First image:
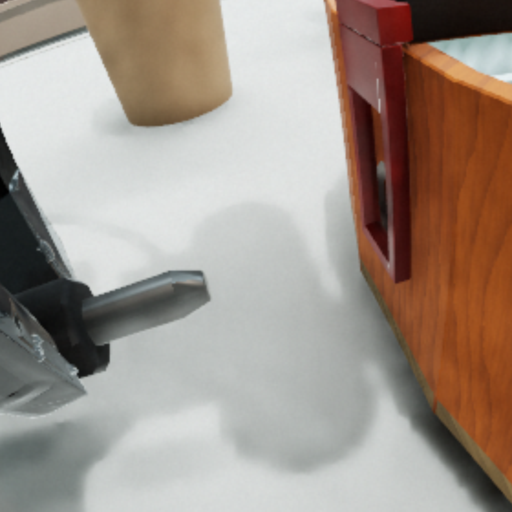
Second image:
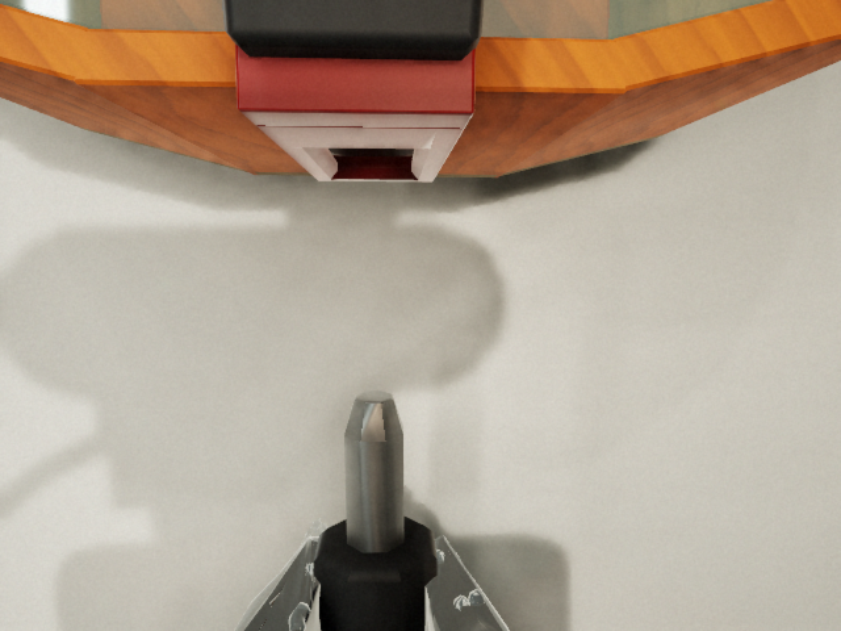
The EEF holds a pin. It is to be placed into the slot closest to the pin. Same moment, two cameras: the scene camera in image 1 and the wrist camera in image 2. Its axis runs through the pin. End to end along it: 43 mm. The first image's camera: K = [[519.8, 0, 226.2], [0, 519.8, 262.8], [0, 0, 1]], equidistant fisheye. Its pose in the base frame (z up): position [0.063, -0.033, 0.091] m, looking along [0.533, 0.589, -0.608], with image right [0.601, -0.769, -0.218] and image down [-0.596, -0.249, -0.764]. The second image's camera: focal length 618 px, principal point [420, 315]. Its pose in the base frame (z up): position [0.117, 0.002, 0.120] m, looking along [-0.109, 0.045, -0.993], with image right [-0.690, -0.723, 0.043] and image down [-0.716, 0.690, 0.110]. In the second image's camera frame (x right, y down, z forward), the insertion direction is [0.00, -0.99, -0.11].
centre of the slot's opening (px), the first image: [372, 176]
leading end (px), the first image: [207, 284]
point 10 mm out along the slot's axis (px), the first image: [311, 192]
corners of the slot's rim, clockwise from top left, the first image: [352, 91], [379, 115], [388, 257], [366, 223]
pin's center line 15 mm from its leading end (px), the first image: [124, 312]
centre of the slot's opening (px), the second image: [370, 165]
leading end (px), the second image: [373, 395]
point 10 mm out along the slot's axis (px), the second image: [371, 255]
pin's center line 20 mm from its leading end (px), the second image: [375, 530]
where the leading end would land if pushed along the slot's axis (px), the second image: [371, 177]
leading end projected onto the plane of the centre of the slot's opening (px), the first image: [376, 238]
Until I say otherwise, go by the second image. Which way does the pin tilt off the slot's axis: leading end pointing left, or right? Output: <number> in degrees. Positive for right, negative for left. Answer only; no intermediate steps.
-0.3
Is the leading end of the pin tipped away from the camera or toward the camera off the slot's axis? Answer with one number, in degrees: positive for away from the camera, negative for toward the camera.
-3.9
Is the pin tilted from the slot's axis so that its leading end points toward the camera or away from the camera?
toward
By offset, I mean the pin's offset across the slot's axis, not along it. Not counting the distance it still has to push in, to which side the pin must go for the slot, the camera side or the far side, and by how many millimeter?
To the camera side, 12.3 mm.
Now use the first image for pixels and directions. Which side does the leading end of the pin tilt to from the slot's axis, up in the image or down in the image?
up
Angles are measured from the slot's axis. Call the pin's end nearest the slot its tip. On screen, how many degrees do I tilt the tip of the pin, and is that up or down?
3.3°, down
